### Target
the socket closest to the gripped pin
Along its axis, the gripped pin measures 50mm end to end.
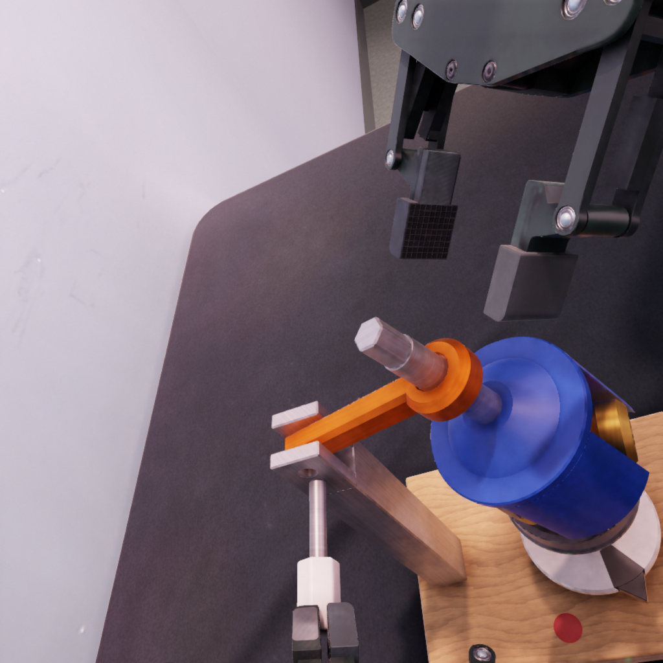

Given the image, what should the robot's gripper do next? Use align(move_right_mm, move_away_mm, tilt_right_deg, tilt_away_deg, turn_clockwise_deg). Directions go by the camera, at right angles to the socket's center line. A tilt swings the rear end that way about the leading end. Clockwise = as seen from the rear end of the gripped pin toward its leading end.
align(-3.5, -4.1, 0, -4, 0)
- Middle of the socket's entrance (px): [307, 472]
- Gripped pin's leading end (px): [317, 480]
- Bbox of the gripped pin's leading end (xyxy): [309, 477, 325, 483]
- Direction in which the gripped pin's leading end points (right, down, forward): [-0.03, -0.82, 0.58]
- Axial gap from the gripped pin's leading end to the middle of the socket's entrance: 1.1 mm
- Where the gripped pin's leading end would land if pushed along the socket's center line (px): [317, 477]
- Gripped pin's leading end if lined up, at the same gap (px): [307, 475]
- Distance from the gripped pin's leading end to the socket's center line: 5.4 mm
